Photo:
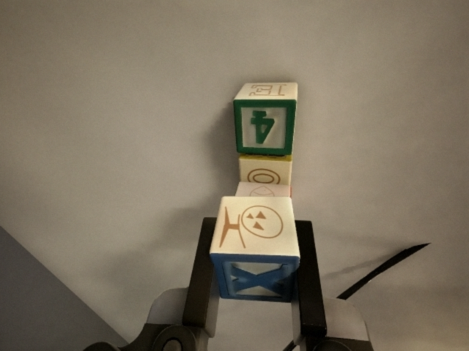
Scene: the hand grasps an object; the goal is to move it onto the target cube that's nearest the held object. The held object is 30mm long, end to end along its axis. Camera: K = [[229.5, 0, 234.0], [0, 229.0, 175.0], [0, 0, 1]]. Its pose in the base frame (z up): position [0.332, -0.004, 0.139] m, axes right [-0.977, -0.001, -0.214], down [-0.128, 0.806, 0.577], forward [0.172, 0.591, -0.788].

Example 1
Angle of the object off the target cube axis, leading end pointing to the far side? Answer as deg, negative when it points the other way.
2

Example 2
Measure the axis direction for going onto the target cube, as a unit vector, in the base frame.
[0.00, 0.00, -1.00]

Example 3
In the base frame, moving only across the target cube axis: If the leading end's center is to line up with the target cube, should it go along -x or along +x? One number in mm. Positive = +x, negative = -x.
0.6

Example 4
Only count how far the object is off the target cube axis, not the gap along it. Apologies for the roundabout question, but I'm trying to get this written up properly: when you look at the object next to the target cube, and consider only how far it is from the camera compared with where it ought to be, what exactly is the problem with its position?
It's too far from the camera

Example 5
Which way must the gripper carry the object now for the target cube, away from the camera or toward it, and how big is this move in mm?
Toward the camera, 4.6 mm.

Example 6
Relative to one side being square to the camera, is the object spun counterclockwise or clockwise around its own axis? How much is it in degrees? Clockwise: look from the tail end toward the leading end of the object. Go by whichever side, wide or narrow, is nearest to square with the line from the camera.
4 degrees counterclockwise

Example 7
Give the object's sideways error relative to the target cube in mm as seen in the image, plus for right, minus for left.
+0.9 mm

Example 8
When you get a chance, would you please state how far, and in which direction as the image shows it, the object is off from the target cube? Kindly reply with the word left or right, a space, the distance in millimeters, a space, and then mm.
right 0.9 mm

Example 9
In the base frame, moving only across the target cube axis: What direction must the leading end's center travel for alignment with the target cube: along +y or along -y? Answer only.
-y

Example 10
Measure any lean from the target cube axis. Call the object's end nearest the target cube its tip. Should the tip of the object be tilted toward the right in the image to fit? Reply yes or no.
yes
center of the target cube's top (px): (264, 171)
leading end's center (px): (256, 219)
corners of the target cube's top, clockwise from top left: (237, 157), (292, 160), (290, 184), (239, 180)
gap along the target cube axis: 33.1 mm
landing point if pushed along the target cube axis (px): (264, 177)
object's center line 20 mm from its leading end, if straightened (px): (249, 256)
